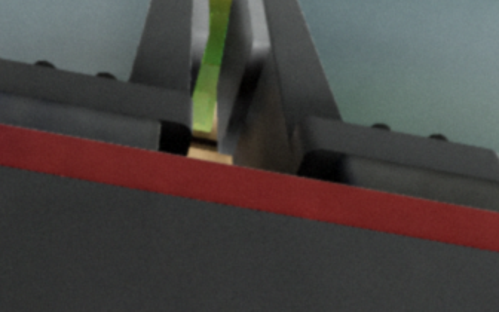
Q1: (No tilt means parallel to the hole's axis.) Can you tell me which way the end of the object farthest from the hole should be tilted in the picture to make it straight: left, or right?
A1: Right
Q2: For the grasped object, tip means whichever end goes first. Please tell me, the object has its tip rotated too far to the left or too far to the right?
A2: Too far to the right.
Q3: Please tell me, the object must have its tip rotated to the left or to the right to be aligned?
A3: To the left.
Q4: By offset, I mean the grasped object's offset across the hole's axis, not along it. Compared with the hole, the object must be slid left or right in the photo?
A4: Right
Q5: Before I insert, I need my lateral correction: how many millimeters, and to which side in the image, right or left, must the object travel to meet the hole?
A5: 3 mm, right
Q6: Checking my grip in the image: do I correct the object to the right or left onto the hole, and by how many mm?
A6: Right, 3 mm
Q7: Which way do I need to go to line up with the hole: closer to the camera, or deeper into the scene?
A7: Closer to the camera.
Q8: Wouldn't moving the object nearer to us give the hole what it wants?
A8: Yes
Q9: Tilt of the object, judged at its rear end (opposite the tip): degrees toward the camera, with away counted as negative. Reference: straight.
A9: -11.4°
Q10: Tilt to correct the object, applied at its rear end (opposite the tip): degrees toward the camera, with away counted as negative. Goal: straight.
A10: 11.4°
